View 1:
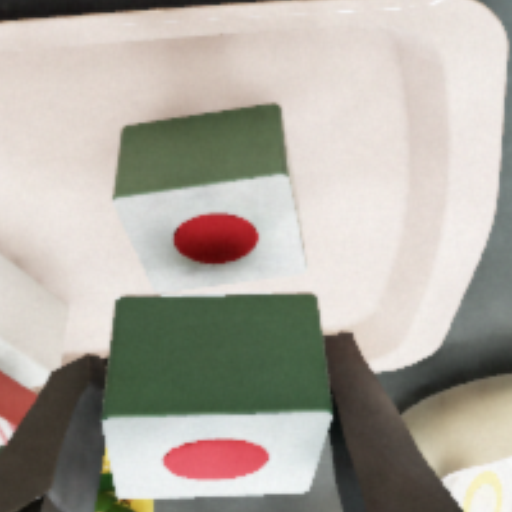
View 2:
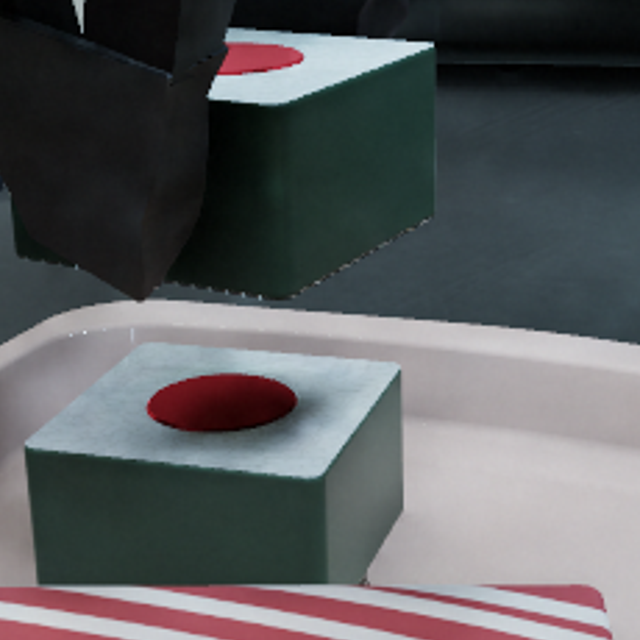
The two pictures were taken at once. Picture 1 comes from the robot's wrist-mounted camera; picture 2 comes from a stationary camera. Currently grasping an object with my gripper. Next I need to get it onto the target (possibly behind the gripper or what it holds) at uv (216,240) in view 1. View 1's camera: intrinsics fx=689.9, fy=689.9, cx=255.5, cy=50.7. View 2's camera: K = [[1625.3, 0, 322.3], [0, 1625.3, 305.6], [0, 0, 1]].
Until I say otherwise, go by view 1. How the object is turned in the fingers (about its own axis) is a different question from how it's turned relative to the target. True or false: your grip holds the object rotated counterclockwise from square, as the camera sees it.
False
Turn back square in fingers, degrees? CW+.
-7°
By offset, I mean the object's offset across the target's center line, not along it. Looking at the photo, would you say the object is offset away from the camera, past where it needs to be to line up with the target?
Yes
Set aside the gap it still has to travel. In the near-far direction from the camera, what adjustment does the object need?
Move it nearer the camera.
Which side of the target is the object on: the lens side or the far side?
the far side
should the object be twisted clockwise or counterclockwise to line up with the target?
counterclockwise
